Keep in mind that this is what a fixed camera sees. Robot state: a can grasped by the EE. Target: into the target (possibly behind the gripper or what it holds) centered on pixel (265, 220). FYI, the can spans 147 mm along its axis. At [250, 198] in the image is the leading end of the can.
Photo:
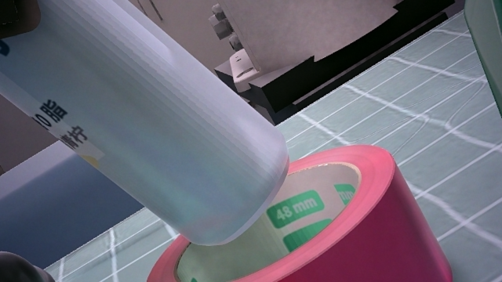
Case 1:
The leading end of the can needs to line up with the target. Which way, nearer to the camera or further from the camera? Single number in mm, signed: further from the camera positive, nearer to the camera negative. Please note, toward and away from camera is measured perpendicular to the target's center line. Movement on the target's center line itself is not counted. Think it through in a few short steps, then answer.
Lower end at [250, 198], target at [265, 220]
Gap along the axis ≈ 7.7 mm
Pushed straight in, it lands at [260, 215]
Its miss has a component of 7.1 px further from the camera
Scale that way ≈ 0.92 px/mm
Offset = 7.1 / 0.92 = 7.7 mm
=> -7.7
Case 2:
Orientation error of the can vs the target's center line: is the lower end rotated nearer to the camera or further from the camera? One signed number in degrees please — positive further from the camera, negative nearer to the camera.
1
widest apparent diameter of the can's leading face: 120 px
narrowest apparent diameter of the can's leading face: 37 px
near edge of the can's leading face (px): [261, 216]
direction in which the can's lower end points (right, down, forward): [0.74, 0.62, 0.27]
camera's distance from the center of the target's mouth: 29.7 cm
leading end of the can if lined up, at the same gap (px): [255, 203]
